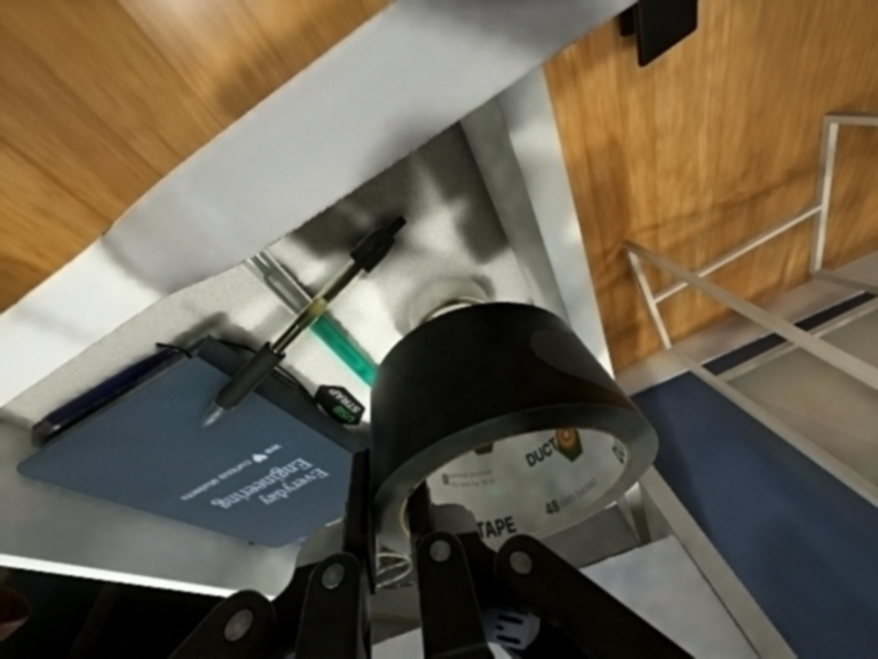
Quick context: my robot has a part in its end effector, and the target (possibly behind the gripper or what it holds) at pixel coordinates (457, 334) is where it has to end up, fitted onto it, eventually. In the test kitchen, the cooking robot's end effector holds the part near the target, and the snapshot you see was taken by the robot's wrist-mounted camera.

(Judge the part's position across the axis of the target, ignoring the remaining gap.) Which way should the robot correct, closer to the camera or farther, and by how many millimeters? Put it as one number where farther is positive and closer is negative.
-3 mm
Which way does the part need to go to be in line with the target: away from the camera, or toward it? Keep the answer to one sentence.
It needs to go toward the camera.
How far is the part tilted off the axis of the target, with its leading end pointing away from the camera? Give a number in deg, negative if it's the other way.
0
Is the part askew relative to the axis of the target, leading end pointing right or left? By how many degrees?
1° right
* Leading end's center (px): (478, 388)
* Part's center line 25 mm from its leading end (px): (495, 436)
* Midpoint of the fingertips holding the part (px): (388, 464)
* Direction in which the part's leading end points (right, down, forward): [-0.17, -0.62, 0.77]
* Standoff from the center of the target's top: 37 mm
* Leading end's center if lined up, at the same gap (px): (475, 385)
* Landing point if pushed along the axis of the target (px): (459, 337)
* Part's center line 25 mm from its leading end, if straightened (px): (495, 435)
